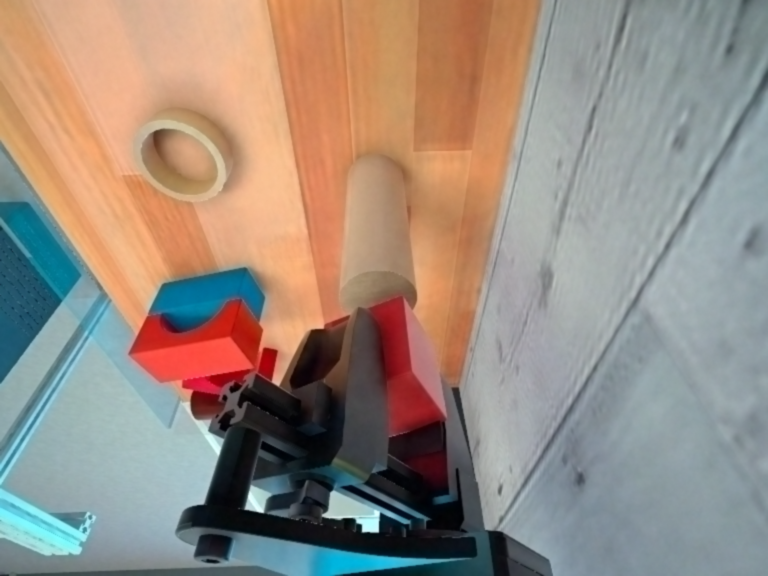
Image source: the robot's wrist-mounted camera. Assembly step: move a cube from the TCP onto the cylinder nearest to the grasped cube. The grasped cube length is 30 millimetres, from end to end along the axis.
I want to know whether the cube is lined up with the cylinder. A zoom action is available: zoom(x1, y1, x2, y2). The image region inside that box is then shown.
zoom(260, 230, 440, 410)
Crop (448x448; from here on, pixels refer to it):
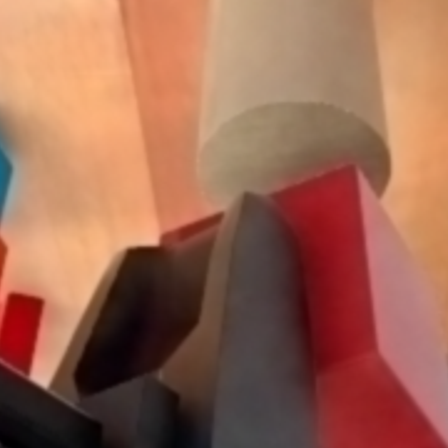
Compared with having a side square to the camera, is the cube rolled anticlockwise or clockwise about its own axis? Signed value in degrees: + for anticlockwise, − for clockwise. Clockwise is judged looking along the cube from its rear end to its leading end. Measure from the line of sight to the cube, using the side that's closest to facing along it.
24
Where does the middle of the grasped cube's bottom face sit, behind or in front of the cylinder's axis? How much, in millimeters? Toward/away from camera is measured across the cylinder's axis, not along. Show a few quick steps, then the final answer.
Leading end at [301, 261], cylinder at [294, 173]
Gap along the axis ≈ 14.0 mm
Pushed straight on, it lands at [299, 189]
Its miss has a component of 16.0 px away from the viewer
Scale that way ≈ 4.58 px/mm
Offset = 16.0 / 4.58 = 3.5 mm
Answer: 3.5 mm behind
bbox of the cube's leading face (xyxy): [157, 158, 435, 346]
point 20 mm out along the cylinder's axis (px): [297, 279]
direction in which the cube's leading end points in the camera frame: [-0.04, -0.67, 0.74]
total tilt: 2°
